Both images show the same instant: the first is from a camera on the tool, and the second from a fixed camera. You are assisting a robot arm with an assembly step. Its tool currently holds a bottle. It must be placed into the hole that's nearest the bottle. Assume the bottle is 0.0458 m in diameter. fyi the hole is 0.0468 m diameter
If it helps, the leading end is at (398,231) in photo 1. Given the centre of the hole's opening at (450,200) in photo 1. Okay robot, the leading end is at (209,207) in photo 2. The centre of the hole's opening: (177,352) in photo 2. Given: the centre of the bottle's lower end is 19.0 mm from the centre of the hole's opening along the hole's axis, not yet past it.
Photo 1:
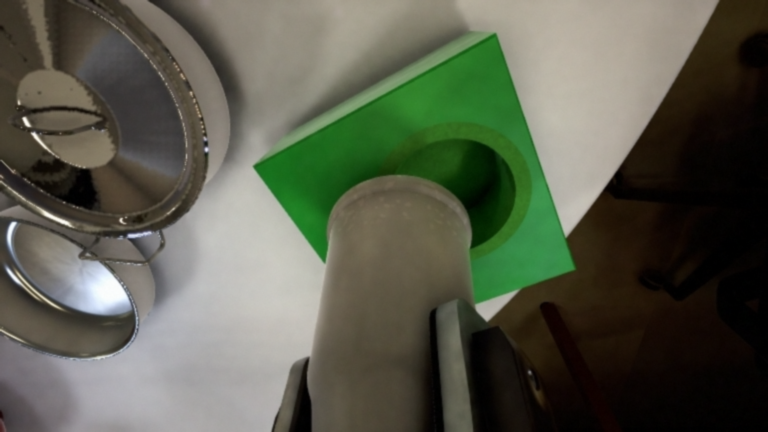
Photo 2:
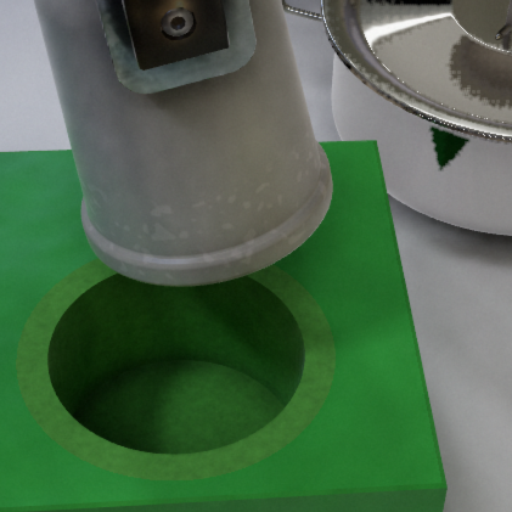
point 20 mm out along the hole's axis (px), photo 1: (458,228)
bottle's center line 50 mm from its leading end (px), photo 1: (394,388)
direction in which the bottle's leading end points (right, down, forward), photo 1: [0.05, -0.66, 0.75]
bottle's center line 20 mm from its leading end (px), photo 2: (187,116)
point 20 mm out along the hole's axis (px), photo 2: (174,275)
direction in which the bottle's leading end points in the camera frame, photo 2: [0.15, 0.75, 0.64]
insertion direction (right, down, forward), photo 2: [-0.04, 0.69, 0.72]
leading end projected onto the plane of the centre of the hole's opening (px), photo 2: (210,280)
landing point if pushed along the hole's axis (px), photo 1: (398,205)
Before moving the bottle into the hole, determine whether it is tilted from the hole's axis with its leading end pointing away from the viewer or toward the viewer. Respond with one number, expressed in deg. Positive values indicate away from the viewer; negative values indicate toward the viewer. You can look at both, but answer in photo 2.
-6
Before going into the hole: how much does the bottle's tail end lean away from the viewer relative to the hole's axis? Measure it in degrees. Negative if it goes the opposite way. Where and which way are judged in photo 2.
6
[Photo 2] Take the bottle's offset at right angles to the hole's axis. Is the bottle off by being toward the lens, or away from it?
Away from the lens, 18.2 mm.
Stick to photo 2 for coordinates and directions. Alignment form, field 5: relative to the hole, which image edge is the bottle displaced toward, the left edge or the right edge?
Right edge
